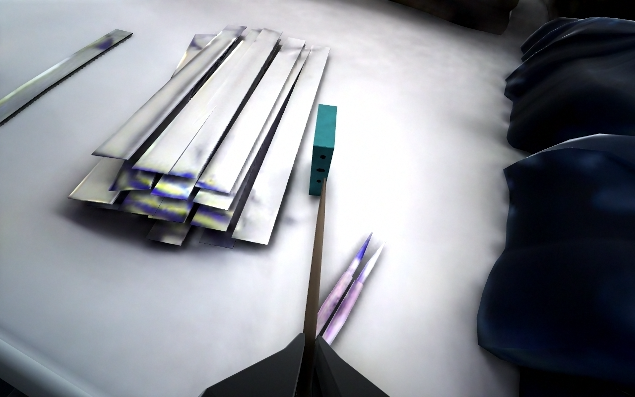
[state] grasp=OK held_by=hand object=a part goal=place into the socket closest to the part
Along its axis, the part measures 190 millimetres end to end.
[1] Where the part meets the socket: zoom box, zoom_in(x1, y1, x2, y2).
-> zoom_in(280, 140, 380, 240)
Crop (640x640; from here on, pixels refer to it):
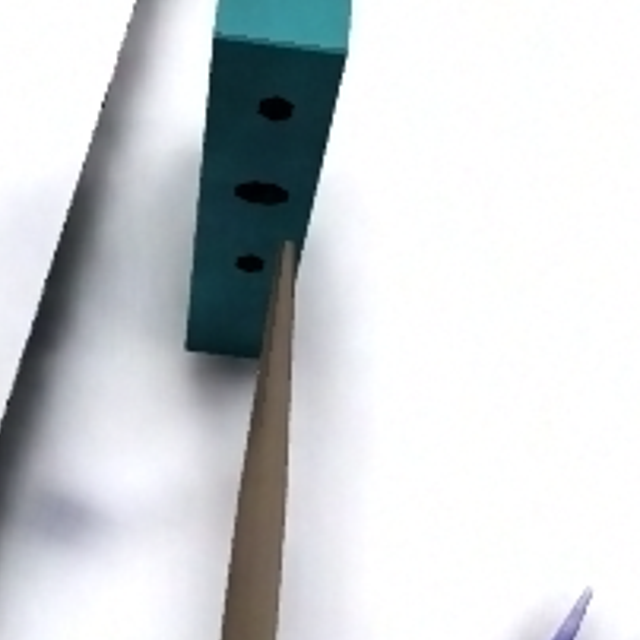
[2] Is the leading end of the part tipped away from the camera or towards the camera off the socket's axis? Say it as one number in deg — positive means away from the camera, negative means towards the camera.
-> 0
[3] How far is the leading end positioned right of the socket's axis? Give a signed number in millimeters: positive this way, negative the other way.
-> 4
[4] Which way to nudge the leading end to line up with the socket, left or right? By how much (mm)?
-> Left, 4 mm
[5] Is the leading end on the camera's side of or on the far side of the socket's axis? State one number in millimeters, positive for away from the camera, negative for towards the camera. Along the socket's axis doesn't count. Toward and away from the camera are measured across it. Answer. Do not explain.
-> 3
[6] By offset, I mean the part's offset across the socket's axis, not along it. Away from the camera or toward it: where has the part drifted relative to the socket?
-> Away from it
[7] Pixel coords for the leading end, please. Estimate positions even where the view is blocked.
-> [287, 246]
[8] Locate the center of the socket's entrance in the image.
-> [261, 193]
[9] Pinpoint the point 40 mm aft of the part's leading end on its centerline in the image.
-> [258, 539]
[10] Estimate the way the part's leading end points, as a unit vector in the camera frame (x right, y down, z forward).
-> [0.10, -0.88, 0.47]
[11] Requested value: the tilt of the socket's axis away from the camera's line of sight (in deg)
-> 53°
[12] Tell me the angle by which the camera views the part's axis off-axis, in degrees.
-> 56°
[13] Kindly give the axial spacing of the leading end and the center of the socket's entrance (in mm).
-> 5 mm
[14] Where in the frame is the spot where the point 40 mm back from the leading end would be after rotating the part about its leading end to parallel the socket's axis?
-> [261, 539]
